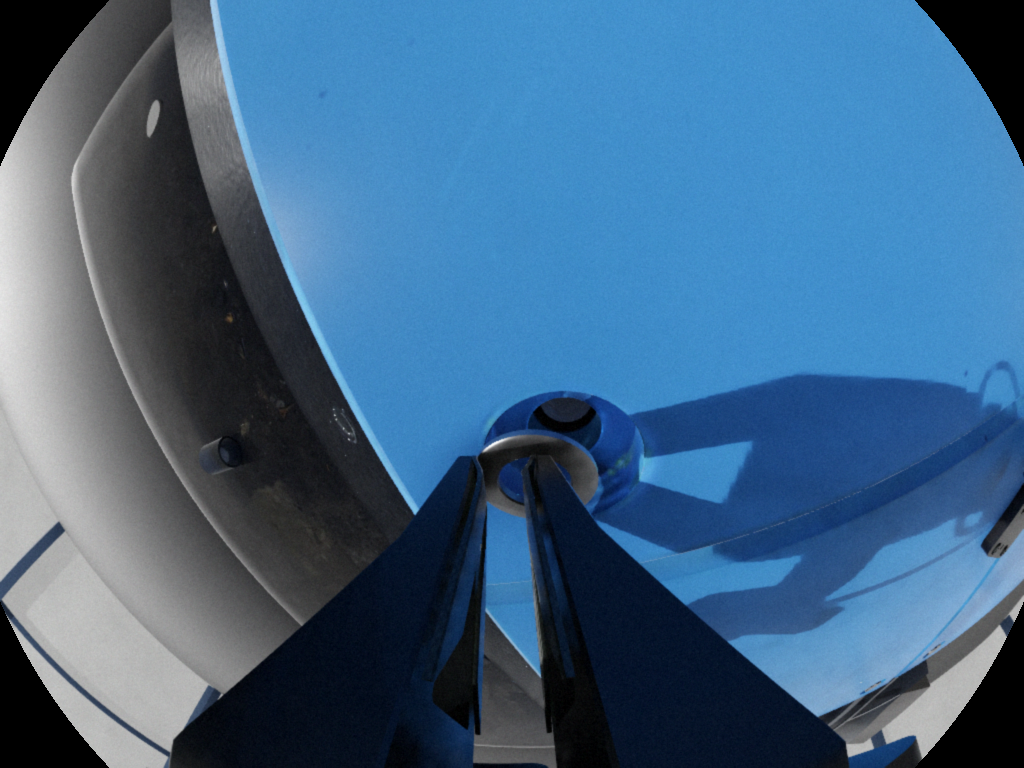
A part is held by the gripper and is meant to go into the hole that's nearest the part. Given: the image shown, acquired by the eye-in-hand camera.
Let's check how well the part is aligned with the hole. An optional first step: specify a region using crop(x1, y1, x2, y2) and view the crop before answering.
crop(280, 280, 700, 700)
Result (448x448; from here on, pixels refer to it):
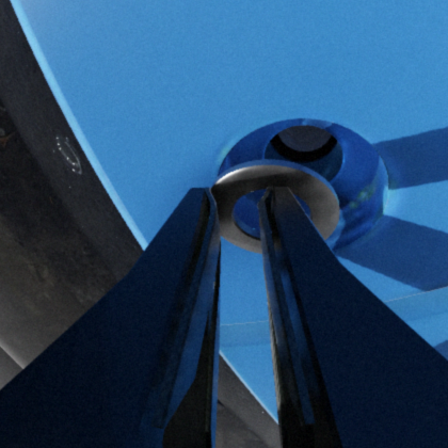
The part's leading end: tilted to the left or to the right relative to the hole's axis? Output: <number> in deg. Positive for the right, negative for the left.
0
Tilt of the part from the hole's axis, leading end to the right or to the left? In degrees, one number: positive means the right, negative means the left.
0
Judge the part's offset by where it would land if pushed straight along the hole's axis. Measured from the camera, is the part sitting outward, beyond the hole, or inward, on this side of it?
Outward
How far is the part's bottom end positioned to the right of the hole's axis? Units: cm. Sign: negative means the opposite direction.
-0.68
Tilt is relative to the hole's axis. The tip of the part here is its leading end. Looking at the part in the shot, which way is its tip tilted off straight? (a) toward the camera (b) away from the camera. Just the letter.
a
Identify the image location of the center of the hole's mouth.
(303, 196)
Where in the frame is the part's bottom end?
(272, 208)
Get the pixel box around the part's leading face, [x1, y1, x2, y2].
[207, 158, 339, 248]
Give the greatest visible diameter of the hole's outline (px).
171
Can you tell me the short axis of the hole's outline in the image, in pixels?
136
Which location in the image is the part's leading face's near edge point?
(273, 158)
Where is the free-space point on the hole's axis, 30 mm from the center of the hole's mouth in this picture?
(300, 300)
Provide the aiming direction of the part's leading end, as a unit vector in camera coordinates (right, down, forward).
[0.12, -0.55, 0.82]
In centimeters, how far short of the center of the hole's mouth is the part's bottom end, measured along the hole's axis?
0.35 cm
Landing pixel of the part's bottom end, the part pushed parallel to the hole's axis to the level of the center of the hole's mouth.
(273, 199)
